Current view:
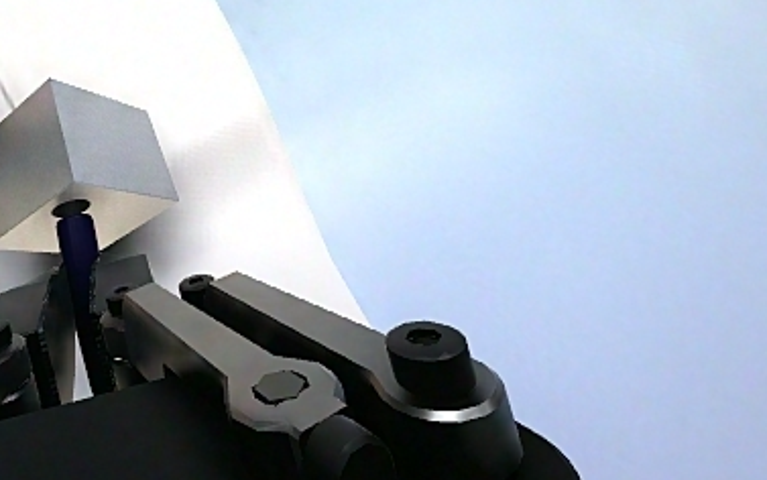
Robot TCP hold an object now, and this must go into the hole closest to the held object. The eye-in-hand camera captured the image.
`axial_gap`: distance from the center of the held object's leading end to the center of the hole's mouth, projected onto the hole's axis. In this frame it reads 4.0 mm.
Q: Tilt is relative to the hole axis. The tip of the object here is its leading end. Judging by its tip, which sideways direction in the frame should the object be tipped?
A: Left
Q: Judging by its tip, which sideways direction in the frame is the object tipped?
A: Right
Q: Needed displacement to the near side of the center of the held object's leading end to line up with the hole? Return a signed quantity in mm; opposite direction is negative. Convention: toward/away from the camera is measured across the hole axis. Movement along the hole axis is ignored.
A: -2
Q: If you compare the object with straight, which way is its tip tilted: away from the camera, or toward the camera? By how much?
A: Toward the camera, 8 degrees
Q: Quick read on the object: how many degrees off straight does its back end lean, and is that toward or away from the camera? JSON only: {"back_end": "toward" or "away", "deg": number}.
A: {"back_end": "away", "deg": 8}
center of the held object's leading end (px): [73, 219]
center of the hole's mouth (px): [71, 208]
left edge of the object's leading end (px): [55, 223]
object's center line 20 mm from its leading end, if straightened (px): [89, 288]
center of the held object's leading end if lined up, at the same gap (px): [73, 221]
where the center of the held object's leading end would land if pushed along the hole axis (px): [70, 206]
